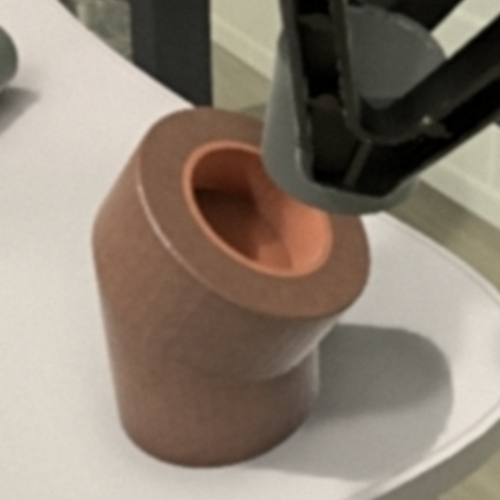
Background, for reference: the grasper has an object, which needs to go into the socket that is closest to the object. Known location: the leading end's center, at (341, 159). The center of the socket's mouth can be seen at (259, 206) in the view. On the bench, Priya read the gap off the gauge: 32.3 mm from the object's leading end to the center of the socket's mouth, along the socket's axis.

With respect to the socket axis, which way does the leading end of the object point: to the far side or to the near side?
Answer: far side
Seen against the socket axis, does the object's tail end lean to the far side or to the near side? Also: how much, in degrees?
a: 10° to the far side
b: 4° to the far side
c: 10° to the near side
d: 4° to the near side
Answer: c
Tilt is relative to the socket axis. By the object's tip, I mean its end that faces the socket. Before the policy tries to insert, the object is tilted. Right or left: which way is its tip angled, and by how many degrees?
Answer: Right, 20 degrees
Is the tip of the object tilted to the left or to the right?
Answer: The tip is tilted to the right.
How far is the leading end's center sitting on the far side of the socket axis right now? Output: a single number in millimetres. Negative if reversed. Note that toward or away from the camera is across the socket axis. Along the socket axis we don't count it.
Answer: -17.3
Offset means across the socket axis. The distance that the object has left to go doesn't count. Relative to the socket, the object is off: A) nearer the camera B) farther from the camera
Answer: A
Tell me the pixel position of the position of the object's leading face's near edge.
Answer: (309, 208)
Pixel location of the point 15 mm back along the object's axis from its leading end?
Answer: (356, 87)
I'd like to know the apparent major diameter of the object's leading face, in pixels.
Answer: 161 px
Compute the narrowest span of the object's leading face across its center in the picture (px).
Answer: 105 px
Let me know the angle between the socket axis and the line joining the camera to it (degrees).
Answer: 51°
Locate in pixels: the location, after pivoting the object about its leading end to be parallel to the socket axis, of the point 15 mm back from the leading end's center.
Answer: (392, 97)
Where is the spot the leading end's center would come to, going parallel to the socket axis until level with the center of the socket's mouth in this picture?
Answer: (247, 274)
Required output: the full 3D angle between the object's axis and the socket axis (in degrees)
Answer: 23°
